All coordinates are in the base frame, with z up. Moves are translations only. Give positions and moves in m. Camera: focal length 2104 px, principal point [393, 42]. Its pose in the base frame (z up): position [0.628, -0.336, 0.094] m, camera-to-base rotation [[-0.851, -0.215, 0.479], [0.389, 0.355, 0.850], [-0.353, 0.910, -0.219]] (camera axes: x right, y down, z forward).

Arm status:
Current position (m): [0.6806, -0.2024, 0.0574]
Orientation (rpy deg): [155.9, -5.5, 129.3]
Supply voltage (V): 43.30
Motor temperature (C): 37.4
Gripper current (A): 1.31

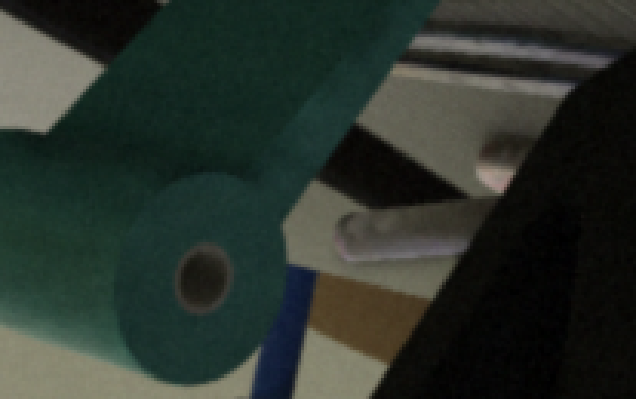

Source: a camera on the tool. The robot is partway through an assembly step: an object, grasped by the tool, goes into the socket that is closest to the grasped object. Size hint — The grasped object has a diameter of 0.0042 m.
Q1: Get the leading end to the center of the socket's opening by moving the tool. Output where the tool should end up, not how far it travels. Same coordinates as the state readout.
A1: [0.6982, -0.1941, 0.0640]
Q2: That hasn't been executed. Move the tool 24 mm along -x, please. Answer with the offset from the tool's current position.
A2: [-0.0240, 0.0000, 0.0000]
